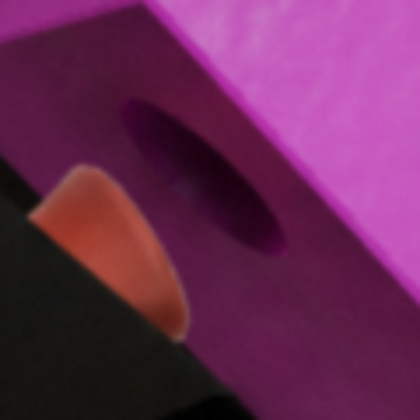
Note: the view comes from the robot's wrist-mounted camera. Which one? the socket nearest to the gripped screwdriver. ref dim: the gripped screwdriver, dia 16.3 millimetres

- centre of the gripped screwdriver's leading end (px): x=137, y=248
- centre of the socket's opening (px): x=201, y=178
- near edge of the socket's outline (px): x=222, y=155
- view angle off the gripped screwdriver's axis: 77°
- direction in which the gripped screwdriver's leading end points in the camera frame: [0.83, -0.50, 0.24]
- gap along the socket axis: 7.1 mm
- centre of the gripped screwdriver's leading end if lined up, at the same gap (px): x=142, y=241
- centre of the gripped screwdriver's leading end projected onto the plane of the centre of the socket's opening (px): x=194, y=186
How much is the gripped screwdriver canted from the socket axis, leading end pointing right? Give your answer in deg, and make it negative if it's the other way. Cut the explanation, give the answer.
16
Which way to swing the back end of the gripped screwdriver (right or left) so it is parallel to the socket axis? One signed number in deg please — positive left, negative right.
-16
